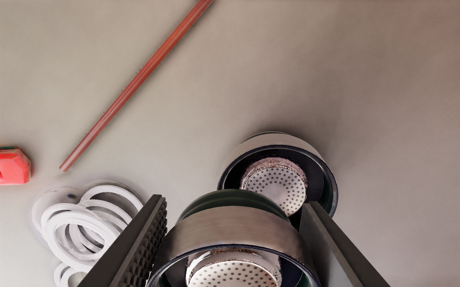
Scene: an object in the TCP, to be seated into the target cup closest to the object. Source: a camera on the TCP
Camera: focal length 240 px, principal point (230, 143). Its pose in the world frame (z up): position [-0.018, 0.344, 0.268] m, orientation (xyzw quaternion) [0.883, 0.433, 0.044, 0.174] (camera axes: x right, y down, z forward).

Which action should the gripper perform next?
Tilt the object's rear end 3 deg left and 5 deg toward the camera, pivoting on its leading end. Shift the object 23.8 mm right and 9.3 mm toward the camera. Then slide it straight in.
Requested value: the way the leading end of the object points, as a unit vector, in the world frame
[-0.10, -0.01, -1.00]
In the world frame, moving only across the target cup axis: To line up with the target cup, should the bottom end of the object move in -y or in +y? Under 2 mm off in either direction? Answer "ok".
+y
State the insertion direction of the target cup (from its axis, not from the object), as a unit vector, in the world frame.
[0.00, 0.00, -1.00]
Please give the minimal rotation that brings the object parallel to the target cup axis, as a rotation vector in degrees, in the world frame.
[0, -6, 0]
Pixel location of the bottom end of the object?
(233, 235)
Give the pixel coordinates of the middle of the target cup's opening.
(275, 200)
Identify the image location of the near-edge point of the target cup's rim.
(275, 147)
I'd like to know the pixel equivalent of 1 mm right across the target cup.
1.8
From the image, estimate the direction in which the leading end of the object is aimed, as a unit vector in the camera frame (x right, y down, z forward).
[0.01, -0.42, 0.91]
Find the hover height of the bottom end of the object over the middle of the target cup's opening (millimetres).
17.0 mm
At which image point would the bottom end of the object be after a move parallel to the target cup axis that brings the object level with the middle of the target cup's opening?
(234, 215)
